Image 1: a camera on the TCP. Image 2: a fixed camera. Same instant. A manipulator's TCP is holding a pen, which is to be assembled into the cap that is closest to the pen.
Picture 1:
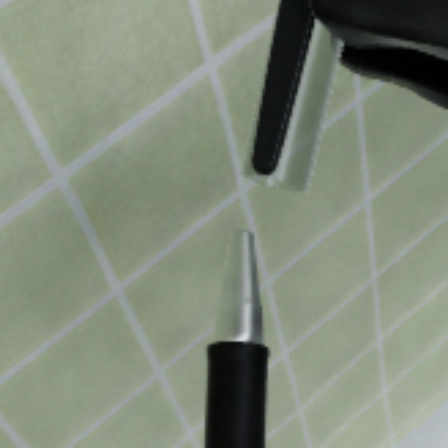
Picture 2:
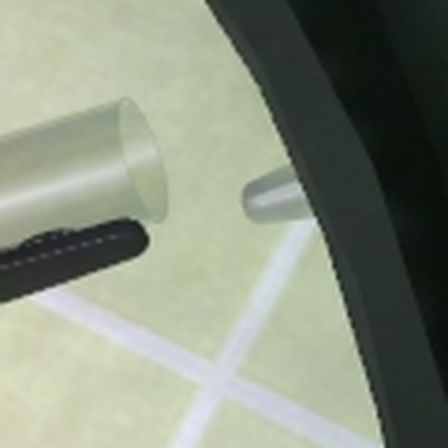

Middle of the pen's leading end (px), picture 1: (241, 232)
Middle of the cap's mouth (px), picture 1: (274, 183)
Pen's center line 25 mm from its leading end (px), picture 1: (235, 418)
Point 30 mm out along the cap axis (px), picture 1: (227, 392)
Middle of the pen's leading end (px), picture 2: (251, 204)
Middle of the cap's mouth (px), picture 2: (144, 159)
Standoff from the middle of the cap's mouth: 8 mm
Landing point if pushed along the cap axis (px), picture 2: (153, 233)
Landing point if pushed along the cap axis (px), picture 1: (254, 174)
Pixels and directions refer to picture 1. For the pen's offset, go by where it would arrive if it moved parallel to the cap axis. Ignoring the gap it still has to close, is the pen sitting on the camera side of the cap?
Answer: Yes
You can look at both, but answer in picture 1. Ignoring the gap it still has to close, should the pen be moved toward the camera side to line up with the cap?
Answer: No
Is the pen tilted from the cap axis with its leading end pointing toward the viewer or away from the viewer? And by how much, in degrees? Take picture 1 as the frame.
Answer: Away, 16.0 degrees
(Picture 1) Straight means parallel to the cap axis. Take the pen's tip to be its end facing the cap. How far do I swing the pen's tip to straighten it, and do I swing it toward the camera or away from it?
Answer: 16.0°, toward the camera
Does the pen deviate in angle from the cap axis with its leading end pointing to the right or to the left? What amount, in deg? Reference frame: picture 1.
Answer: Left, 10.6 degrees
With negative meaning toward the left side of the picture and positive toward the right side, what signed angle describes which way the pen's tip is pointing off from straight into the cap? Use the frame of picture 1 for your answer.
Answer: -10.6°
